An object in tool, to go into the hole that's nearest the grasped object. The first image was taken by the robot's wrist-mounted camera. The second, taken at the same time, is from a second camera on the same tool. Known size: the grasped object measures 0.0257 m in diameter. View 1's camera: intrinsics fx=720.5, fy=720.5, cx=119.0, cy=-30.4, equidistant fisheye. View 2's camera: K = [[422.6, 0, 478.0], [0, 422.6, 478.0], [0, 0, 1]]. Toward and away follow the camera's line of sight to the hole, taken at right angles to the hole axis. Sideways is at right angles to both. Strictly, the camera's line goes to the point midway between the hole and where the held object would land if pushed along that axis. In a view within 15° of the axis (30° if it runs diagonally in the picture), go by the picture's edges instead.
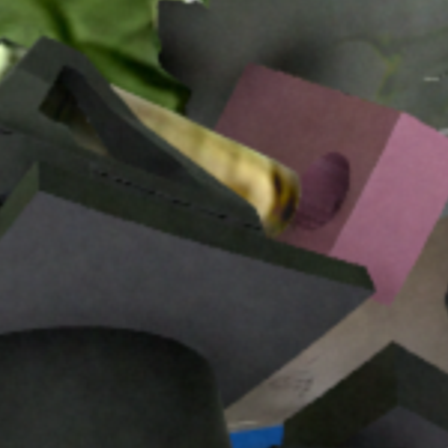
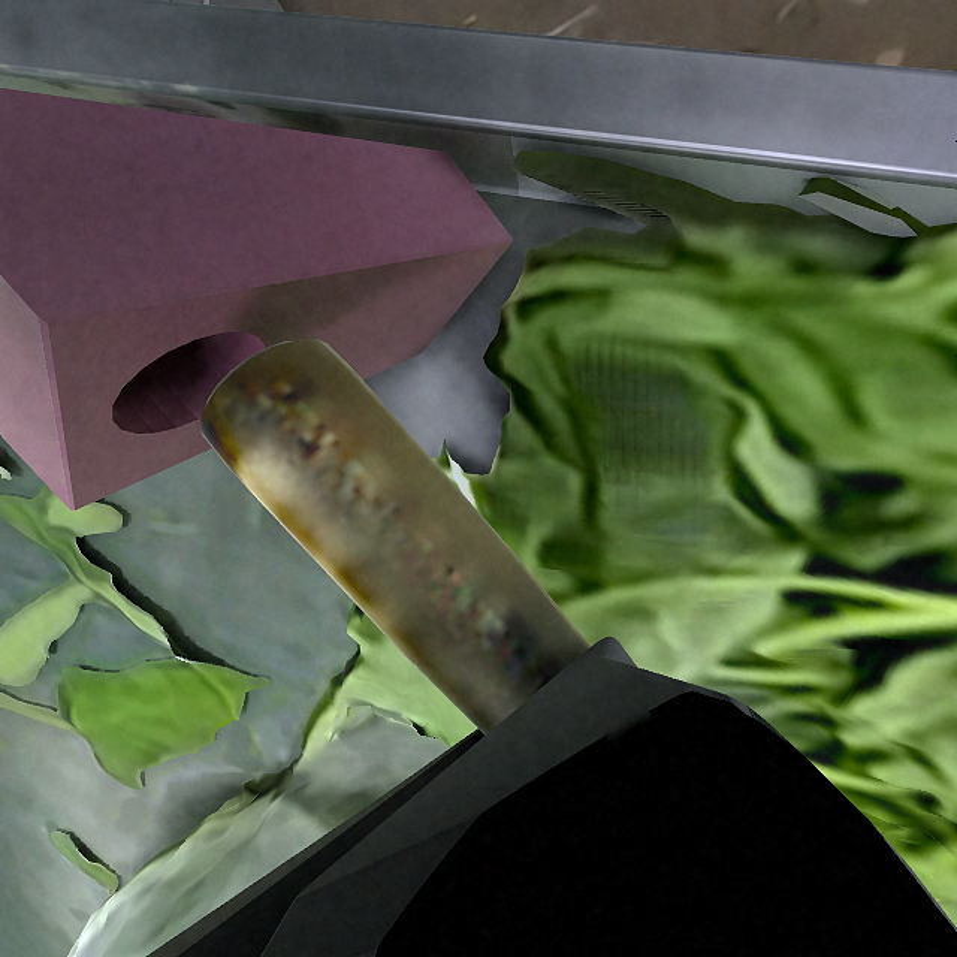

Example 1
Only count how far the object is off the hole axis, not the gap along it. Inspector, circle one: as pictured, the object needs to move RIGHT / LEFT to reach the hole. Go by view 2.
Left
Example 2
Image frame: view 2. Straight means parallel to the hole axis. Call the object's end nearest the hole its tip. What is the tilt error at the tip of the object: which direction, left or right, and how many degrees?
Left, 2°
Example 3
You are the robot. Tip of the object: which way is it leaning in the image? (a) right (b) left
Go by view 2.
b
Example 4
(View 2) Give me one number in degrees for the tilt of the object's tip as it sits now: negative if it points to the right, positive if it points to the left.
+2°
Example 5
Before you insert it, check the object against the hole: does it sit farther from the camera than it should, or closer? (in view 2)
Closer
